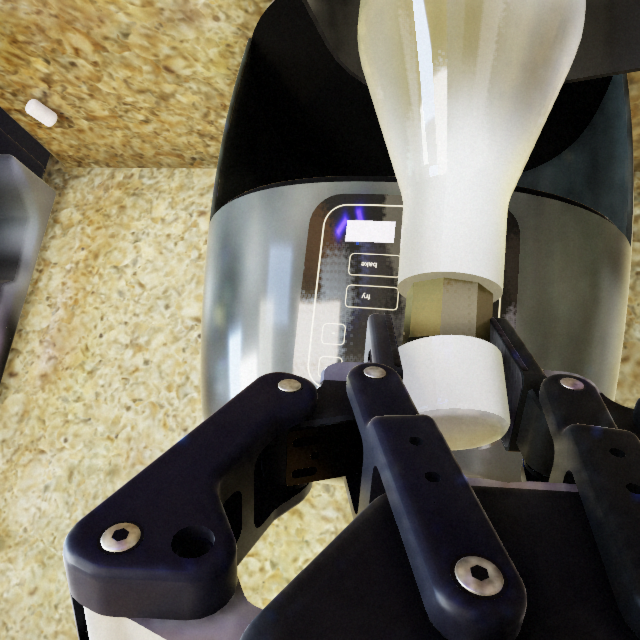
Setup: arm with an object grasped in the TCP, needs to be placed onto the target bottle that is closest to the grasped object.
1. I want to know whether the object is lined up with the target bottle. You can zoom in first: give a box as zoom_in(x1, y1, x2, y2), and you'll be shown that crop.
zoom_in(340, 270, 560, 490)
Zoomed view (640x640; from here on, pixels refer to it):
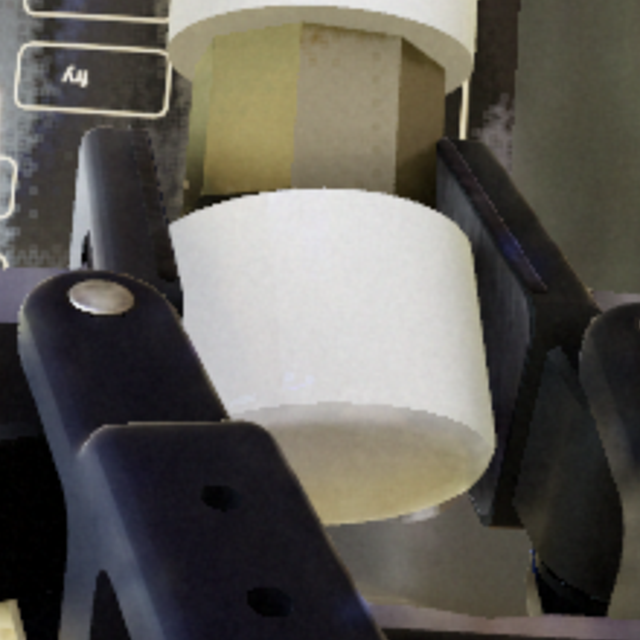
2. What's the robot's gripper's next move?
Swing the object's tail end 8° left and 13° farther from the camera, pivoting on its leading end. Move the object 0.94 cm farther from the camera. Then guide it straight on.
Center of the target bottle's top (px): [307, 224]
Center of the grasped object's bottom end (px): [299, 270]
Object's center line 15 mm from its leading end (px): [313, 422]
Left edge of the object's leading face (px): [134, 277]
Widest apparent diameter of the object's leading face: 338 px
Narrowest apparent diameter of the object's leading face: 149 px
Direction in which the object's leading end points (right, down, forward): [0.04, -0.85, 0.52]
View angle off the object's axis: 63°
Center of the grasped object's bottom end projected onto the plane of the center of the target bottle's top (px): [304, 197]
